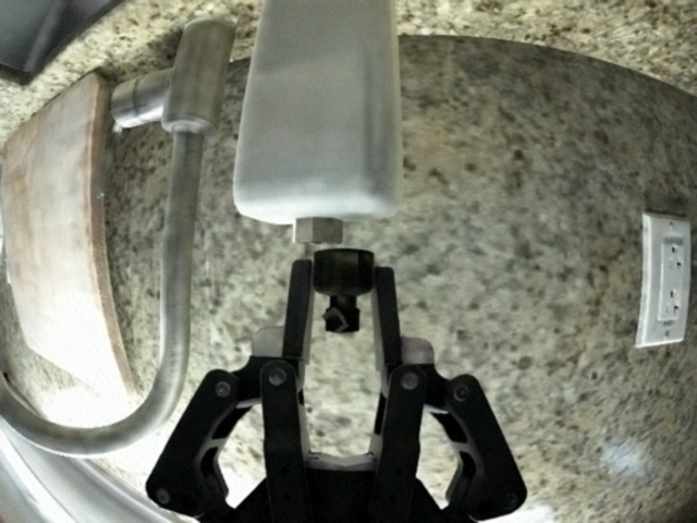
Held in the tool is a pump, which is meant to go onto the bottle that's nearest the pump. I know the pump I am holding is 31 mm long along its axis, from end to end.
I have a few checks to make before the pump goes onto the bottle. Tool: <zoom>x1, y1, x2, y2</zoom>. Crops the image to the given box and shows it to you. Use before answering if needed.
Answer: <zoom>260, 180, 450, 370</zoom>
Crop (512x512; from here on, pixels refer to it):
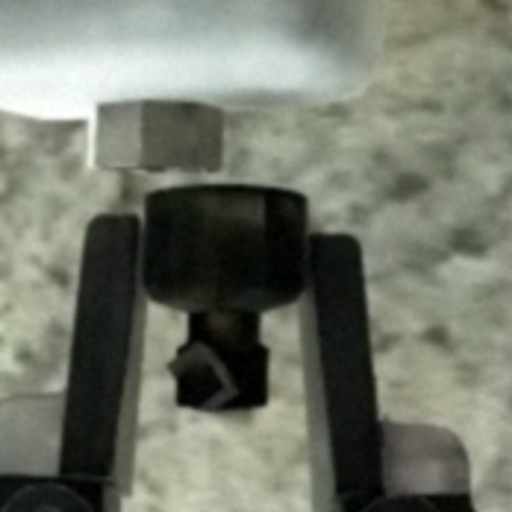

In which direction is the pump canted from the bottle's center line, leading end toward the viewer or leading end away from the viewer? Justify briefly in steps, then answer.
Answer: Leading end at (226, 195)
30 mm back along its center line: (221, 405)
If it were straight, that would be at (221, 400)
The difference has a component of 5.7 px toward the viewer
At about 1.67 px/mm, that's 5.7 / 1.67 = 3.4 mm
Its rear end leans asin(3.4 / 30) = 7° that way, so its leading end points away from the viewer
Answer: away
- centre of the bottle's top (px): (153, 169)
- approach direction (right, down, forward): [0.03, -1.00, -0.02]
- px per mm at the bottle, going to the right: 6.9
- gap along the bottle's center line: 3.6 mm
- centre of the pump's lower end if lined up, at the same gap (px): (152, 193)
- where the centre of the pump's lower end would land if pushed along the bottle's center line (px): (227, 171)
